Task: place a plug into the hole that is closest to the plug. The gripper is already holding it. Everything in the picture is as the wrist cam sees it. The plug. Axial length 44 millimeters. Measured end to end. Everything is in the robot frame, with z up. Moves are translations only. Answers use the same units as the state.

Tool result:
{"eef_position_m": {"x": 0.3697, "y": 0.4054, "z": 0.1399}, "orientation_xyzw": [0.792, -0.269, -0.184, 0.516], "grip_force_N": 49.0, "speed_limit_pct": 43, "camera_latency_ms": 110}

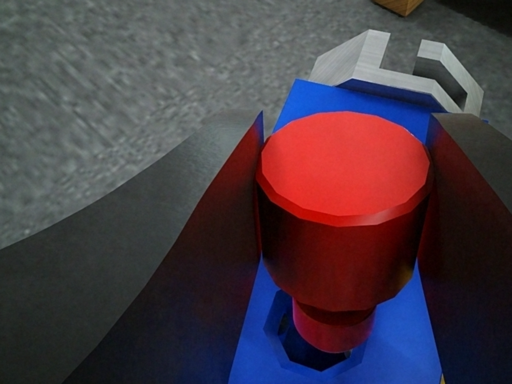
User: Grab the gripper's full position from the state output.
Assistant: {"x": 0.3697, "y": 0.4054, "z": 0.1399}
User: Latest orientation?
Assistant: [0.792, -0.269, -0.184, 0.516]
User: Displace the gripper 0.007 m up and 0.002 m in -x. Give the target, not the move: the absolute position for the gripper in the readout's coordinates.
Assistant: {"x": 0.3677, "y": 0.4054, "z": 0.1469}
